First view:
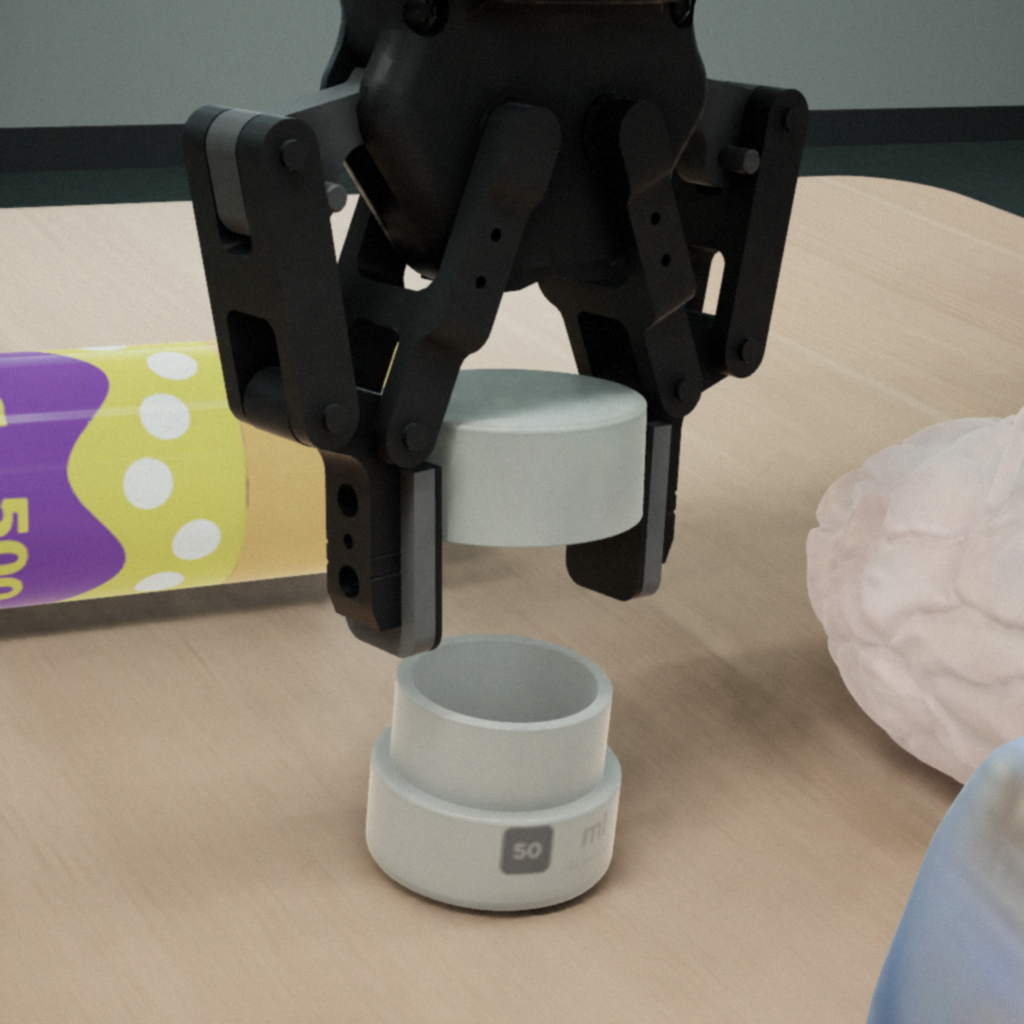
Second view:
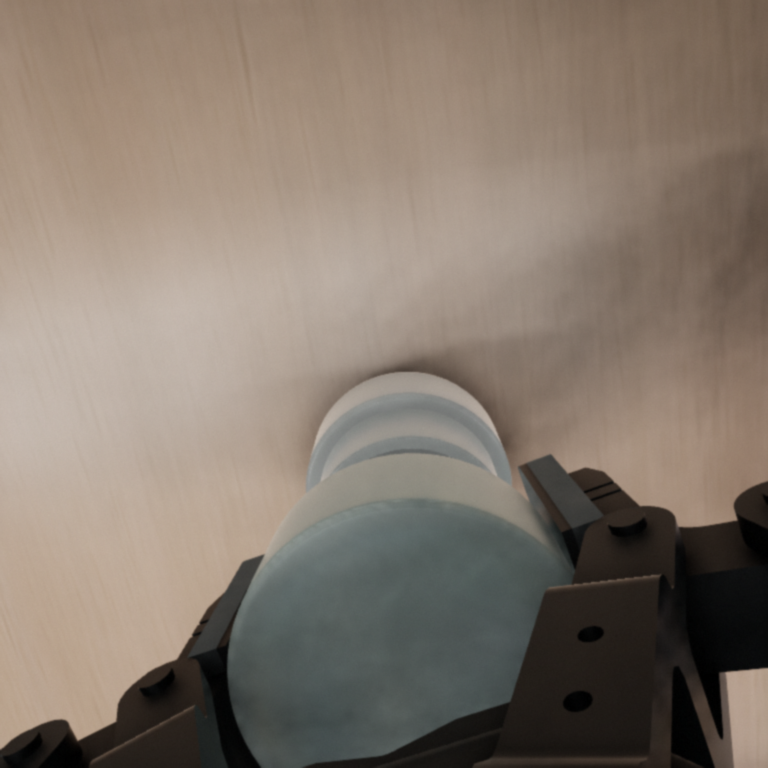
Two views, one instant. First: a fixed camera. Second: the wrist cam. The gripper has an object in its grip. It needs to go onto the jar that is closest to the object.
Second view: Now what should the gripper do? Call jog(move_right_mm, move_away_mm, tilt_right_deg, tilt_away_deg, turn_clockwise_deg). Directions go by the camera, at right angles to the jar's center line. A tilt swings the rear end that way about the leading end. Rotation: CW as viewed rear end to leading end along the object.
jog(0.4, 4.9, 1, 7, 0)
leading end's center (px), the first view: (508,509)
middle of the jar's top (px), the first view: (504,678)
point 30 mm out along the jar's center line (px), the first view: (517,541)
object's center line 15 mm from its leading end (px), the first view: (510,436)
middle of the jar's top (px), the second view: (410,528)
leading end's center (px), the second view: (413,601)
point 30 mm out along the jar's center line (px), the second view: (416,608)
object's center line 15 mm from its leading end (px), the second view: (413,650)
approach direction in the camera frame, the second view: [0.01, -0.29, 0.96]
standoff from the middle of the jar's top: 35.0 mm
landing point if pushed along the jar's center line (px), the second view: (407,508)
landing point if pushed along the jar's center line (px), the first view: (493,668)

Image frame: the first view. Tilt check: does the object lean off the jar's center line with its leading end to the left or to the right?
right

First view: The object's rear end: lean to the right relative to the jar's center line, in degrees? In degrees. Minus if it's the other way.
-4
